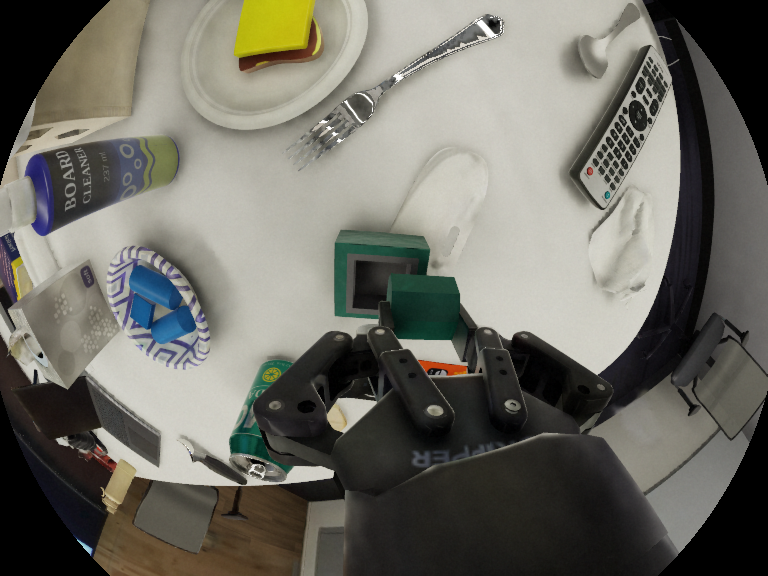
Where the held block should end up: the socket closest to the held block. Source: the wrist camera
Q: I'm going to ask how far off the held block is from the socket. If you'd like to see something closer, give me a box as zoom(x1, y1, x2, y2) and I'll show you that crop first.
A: zoom(320, 160, 530, 370)
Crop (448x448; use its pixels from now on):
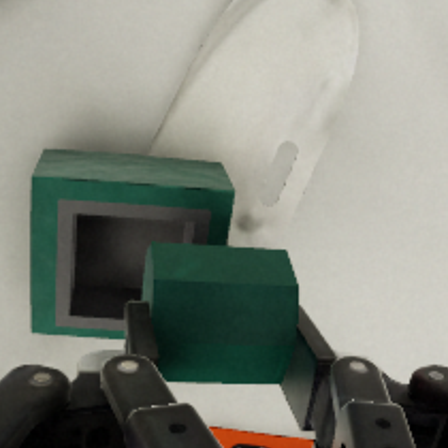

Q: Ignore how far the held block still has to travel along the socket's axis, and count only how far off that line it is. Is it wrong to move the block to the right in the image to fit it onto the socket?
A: Yes

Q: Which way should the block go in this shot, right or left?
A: It should go left.

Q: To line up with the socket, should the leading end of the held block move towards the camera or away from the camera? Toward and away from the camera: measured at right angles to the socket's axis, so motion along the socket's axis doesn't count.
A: Away

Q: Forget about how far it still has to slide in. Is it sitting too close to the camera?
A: Yes

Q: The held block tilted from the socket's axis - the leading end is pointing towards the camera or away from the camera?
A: Towards

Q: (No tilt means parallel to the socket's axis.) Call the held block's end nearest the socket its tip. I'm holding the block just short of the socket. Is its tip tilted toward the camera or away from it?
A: Toward the camera.

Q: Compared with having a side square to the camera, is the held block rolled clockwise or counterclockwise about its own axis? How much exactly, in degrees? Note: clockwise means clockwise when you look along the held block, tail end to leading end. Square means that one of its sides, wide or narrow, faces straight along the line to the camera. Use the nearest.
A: Clockwise, 16°

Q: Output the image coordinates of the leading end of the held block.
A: [206, 272]

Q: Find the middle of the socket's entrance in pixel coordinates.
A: [129, 271]

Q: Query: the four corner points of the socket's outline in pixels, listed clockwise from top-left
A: [72, 213], [195, 222], [181, 323], [69, 315]

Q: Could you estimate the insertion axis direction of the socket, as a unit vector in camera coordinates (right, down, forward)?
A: [-0.01, -0.47, 0.88]

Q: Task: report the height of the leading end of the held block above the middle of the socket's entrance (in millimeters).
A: 13.5 mm

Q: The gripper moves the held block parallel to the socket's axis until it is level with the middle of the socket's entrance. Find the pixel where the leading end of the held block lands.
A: [201, 253]
